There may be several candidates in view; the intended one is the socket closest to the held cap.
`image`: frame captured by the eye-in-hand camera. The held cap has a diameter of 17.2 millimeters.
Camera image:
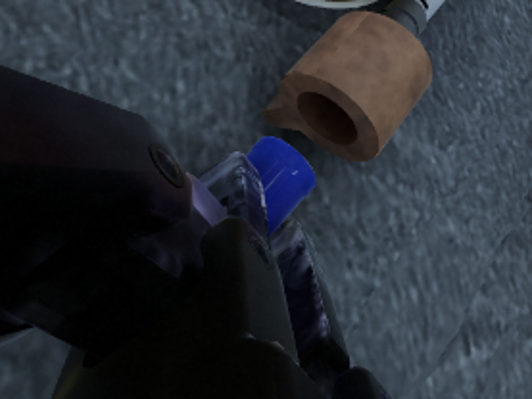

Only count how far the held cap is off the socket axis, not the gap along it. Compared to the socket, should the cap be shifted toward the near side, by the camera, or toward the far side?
Toward the near side, 1.7 mm.
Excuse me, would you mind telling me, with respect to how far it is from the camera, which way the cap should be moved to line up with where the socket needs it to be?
Nearer the camera
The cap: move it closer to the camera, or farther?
Closer
